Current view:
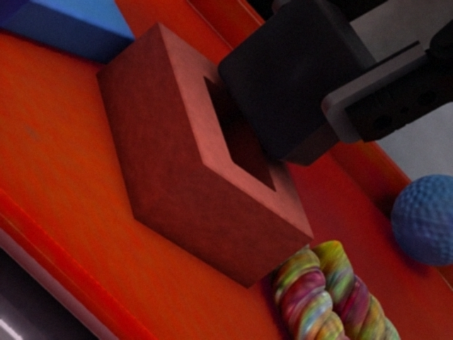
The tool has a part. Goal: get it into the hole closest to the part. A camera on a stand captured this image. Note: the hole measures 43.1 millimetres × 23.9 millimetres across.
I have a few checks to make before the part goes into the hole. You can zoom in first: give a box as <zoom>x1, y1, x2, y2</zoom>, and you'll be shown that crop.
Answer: <zoom>140, 0, 420, 280</zoom>
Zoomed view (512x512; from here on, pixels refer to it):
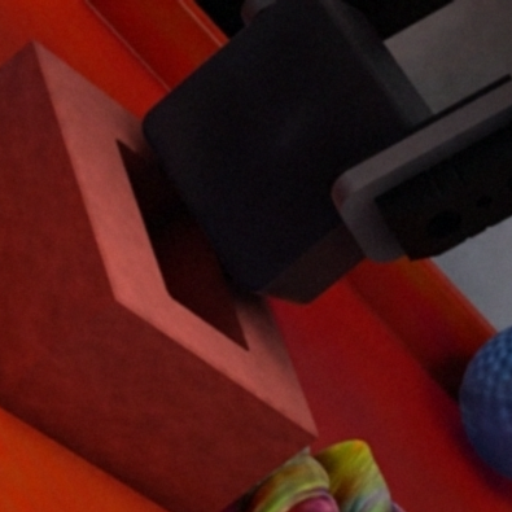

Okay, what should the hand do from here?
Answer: Turn the part 24 degrees clockwise, as seen from its rear end. Move the part 15.8 mm to the near side. Then guide it straight in.

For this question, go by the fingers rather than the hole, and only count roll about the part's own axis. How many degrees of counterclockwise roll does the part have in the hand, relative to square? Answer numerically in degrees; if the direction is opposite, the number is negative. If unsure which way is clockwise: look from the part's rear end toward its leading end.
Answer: 20

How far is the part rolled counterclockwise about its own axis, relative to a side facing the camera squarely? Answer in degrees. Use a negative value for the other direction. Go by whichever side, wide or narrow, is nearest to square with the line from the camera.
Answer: -25

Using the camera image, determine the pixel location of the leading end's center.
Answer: (216, 218)

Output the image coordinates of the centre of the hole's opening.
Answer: (181, 243)

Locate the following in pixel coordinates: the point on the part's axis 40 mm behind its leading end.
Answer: (377, 82)

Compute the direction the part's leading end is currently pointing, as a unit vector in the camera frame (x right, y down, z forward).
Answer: [-0.73, 0.61, 0.33]

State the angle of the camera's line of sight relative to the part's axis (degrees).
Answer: 73 degrees

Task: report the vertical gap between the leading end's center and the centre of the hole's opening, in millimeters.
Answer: 3.1 mm

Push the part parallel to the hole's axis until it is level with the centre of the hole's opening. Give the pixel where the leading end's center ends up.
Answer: (203, 228)
